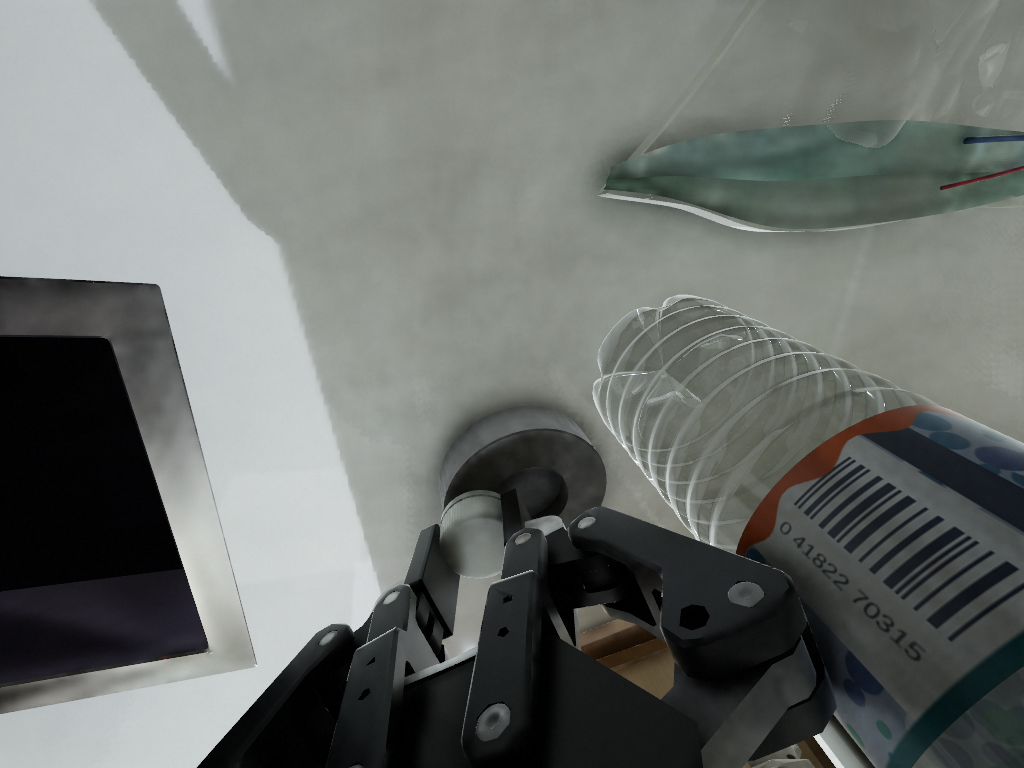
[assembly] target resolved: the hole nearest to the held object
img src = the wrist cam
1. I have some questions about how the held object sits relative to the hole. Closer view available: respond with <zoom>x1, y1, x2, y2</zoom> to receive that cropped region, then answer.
<zoom>290, 360, 580, 650</zoom>
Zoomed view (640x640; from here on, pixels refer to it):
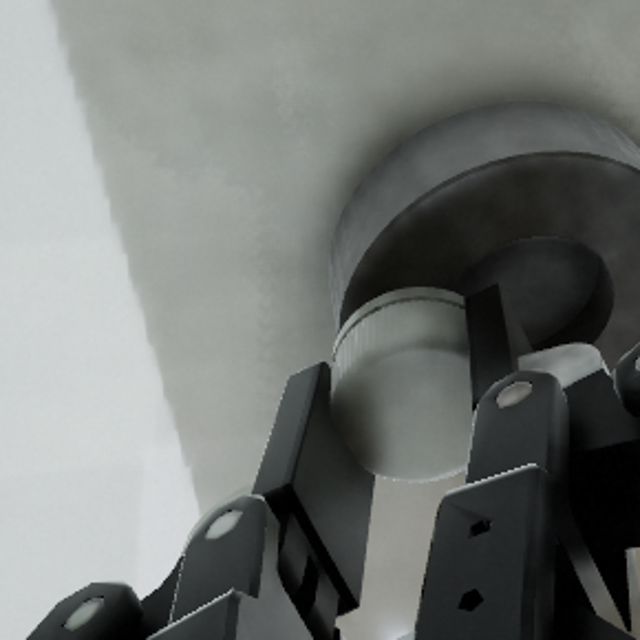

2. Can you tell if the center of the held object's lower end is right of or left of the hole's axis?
Left

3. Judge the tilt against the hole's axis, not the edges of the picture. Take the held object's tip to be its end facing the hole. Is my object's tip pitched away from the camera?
Yes.

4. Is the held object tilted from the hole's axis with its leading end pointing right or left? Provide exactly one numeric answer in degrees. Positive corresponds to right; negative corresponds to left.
7

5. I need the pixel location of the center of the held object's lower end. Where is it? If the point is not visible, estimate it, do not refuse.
(418, 359)

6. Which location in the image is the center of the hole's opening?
(526, 312)

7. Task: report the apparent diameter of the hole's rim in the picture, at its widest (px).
186 px

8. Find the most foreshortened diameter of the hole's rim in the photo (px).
137 px

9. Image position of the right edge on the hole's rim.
(613, 281)

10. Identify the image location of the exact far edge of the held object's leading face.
(440, 424)

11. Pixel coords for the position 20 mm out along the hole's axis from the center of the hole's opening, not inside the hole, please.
(559, 390)

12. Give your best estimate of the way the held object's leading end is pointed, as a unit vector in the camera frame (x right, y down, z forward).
[-0.10, -0.34, 0.94]

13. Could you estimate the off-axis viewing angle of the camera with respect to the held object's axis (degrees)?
37°

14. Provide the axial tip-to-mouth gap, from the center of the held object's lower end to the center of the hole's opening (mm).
5.6 mm

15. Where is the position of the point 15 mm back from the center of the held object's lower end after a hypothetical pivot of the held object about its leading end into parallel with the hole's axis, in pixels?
(434, 423)

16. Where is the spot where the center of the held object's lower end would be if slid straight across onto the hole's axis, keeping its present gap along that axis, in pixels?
(535, 333)

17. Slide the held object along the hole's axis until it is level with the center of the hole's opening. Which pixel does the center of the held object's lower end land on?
(412, 337)
